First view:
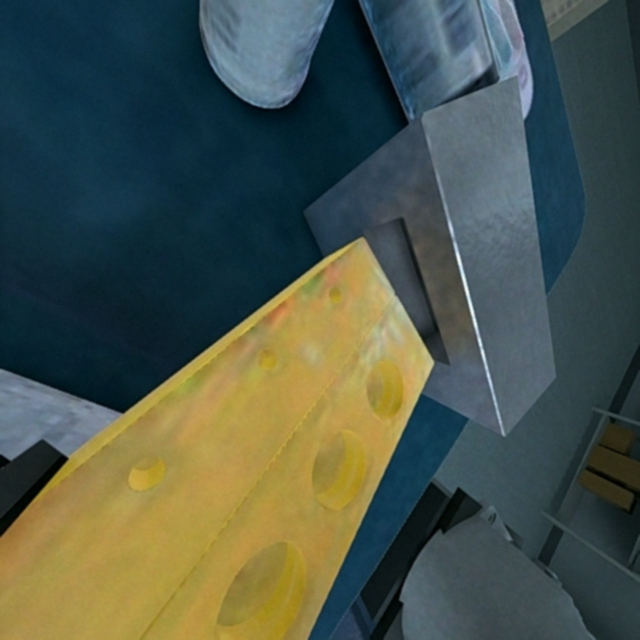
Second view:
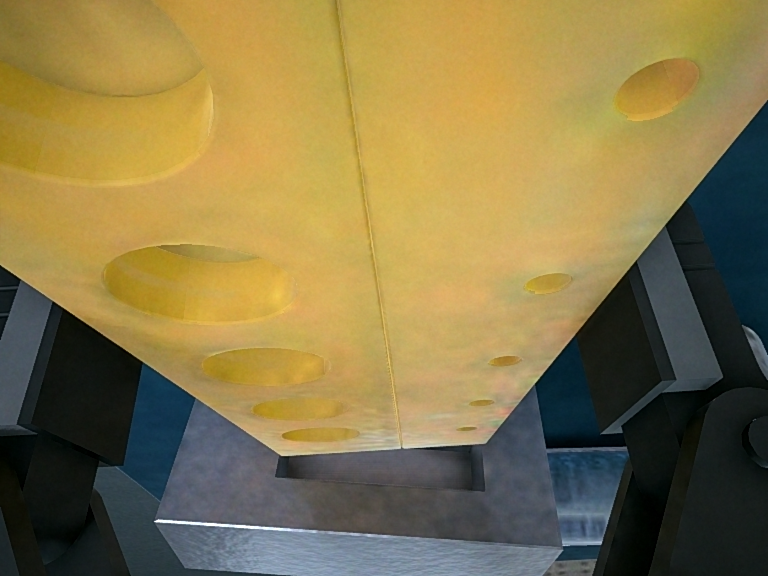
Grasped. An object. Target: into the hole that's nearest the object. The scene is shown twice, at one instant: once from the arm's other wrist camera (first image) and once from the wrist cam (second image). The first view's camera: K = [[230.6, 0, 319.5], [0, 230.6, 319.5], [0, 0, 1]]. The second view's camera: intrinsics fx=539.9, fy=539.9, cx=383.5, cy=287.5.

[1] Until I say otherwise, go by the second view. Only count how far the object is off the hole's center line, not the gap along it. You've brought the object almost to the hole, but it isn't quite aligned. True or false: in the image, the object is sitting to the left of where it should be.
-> True
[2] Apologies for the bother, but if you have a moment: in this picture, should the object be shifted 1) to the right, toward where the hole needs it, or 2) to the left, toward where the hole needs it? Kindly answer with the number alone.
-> 1
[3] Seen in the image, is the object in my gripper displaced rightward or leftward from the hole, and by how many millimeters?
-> Leftward, 1.2 mm
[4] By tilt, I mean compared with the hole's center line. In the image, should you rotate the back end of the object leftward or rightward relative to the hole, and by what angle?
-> Rightward, 4°
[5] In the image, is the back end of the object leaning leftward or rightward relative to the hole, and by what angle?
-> Leftward, 4°
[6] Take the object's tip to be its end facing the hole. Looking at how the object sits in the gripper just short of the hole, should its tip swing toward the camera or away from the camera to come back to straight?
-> Its tip should swing 19° toward the camera.
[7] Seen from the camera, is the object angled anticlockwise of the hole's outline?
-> Yes
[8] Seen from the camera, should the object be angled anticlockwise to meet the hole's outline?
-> No
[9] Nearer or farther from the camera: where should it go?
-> nearer
